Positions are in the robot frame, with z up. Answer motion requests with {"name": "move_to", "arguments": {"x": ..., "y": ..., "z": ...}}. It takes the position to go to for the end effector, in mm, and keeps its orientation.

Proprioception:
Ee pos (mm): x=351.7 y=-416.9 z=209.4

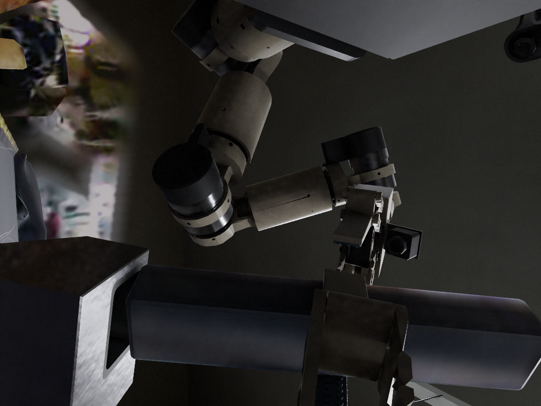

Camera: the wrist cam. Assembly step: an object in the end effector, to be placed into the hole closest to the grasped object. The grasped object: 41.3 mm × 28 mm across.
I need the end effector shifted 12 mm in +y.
{"name": "move_to", "arguments": {"x": 351.7, "y": -404.9, "z": 209.4}}
